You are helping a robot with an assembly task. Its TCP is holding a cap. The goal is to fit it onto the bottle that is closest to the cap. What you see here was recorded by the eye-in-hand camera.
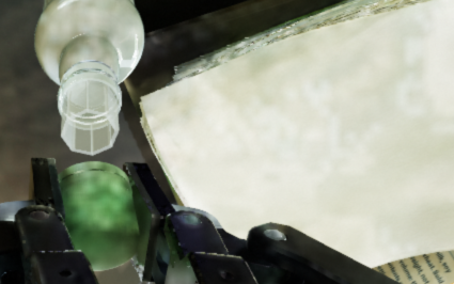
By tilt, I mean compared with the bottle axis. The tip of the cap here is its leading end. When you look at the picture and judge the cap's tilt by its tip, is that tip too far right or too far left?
The tip is too far left.
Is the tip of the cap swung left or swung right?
It's swung left.
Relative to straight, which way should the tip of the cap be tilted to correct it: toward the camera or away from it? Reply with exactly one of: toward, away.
away
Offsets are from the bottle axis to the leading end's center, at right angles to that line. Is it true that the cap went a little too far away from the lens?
No
